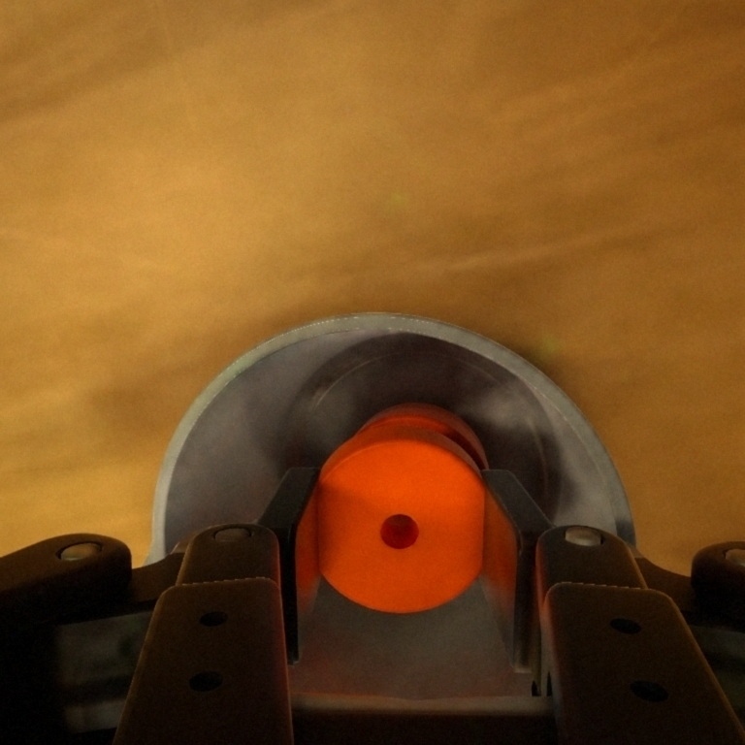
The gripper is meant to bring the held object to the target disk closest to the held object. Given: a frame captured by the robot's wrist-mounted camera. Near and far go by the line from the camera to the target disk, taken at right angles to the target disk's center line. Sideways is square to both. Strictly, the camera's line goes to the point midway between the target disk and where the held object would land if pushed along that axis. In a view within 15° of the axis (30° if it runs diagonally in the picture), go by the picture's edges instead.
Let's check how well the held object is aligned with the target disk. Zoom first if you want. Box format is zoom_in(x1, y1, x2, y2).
zoom_in(270, 350, 590, 670)
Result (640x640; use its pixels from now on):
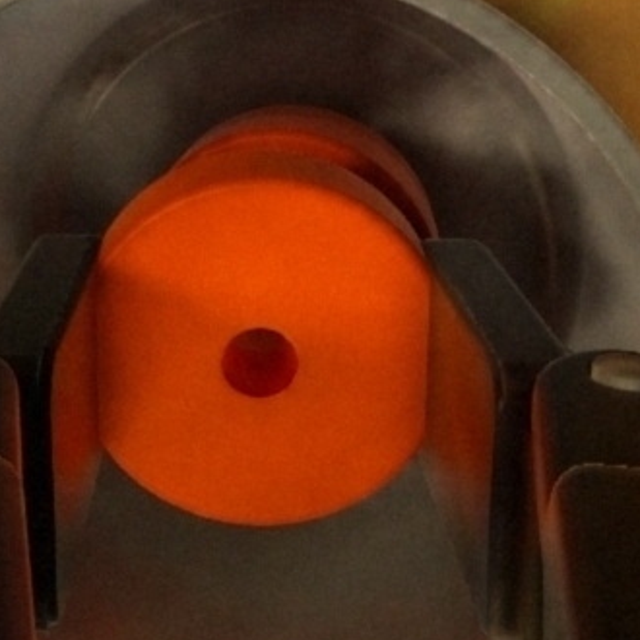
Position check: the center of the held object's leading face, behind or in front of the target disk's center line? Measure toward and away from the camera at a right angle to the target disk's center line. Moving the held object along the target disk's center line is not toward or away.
In front
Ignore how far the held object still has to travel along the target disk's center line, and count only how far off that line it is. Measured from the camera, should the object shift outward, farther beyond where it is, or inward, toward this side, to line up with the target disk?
Outward
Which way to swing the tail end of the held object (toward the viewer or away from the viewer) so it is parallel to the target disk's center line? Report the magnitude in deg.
Toward, 1°
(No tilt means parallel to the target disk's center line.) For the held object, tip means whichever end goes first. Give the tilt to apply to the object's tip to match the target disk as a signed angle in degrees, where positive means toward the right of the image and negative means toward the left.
+11°
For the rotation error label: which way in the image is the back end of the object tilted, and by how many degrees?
Right, 11°
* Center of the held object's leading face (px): (260, 315)
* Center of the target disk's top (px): (279, 286)
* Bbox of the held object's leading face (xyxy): [84, 147, 436, 472]
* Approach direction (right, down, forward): [0.19, -0.14, 0.97]
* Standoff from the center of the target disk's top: 14.1 mm
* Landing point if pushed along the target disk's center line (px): (278, 272)
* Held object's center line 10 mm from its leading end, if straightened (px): (244, 351)
